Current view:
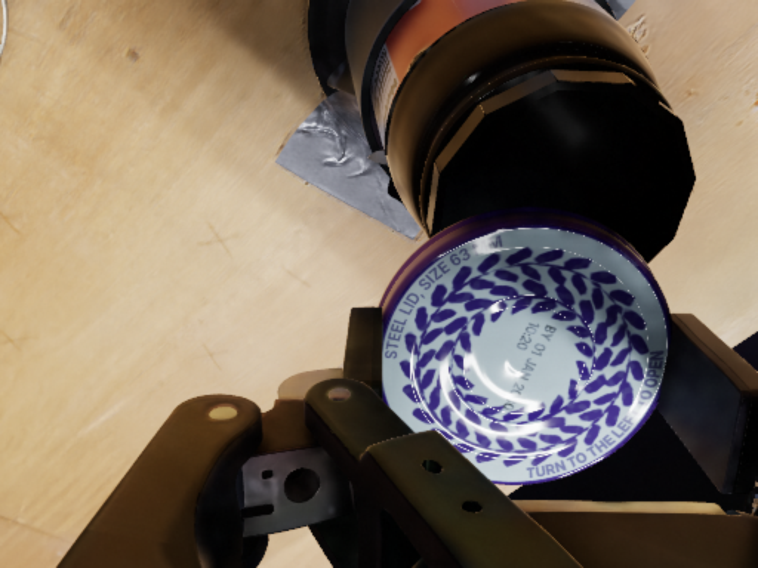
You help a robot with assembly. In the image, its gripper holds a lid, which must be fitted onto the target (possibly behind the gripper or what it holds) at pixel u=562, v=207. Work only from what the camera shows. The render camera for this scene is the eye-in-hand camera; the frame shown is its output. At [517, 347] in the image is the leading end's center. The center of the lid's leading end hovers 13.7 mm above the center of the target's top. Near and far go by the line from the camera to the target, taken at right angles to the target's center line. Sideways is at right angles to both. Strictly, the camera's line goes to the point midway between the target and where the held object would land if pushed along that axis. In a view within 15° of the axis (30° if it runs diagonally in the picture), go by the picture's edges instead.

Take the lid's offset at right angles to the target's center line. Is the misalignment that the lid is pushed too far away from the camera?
Yes

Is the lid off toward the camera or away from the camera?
away from the camera

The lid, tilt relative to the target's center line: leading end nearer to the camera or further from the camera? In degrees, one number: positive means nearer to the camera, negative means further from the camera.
-15

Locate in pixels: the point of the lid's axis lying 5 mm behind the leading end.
[521, 357]

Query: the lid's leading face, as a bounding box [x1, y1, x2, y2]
[371, 206, 665, 468]

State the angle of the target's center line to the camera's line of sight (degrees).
36

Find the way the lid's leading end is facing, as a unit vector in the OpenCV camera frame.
[0.00, -0.38, 0.93]

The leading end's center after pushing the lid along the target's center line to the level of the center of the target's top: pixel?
[503, 309]

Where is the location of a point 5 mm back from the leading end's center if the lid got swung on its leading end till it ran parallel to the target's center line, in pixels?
[522, 361]

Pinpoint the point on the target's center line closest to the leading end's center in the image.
[582, 241]
